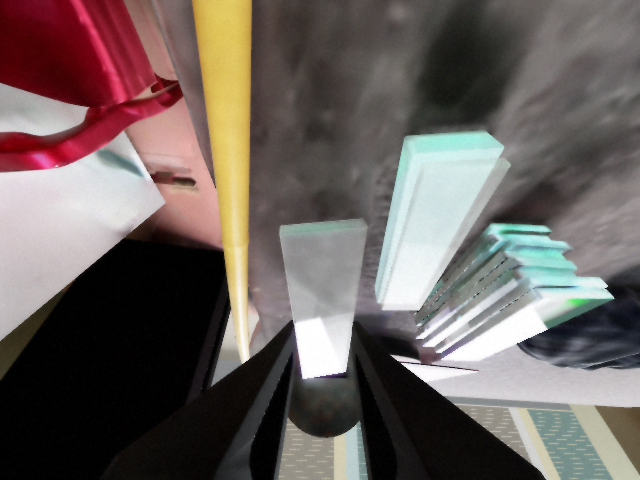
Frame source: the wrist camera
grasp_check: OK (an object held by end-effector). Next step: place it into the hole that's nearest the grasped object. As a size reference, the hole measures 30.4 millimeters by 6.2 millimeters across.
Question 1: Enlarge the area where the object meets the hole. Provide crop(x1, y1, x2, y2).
crop(240, 260, 400, 420)
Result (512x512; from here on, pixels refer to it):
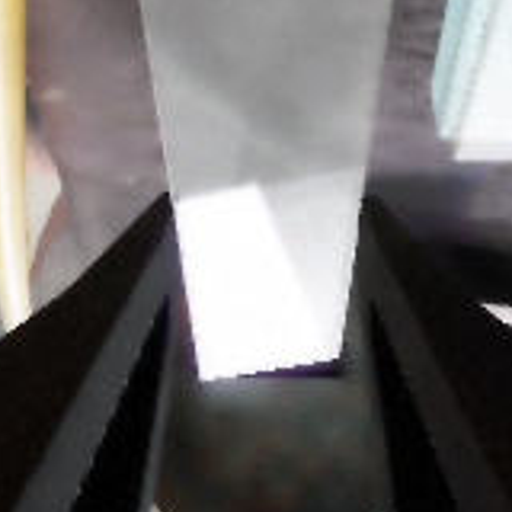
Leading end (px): (268, 356)
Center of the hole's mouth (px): (269, 358)
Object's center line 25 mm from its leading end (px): (268, 301)
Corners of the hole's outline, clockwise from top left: (200, 341), (339, 343), (341, 376), (198, 374)
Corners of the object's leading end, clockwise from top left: (198, 355), (333, 333), (339, 358), (200, 381)
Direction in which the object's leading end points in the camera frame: [0.01, 0.80, 0.60]
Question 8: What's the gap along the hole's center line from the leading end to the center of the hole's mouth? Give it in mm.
Hard to tell when looking along the axis: probably 0 to 8 mm. A side view would settle it.
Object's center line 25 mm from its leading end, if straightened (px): (257, 330)
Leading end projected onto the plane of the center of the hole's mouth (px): (270, 360)
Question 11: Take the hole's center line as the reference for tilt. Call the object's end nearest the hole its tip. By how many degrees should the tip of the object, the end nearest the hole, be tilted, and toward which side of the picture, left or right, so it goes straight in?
5° to the right
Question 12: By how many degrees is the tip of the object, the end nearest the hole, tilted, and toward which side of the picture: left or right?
5° to the left
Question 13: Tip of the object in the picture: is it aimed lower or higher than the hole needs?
lower
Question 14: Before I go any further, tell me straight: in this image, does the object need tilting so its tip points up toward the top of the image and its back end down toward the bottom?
Yes
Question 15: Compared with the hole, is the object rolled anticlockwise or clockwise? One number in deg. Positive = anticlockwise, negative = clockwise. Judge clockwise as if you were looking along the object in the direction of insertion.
10
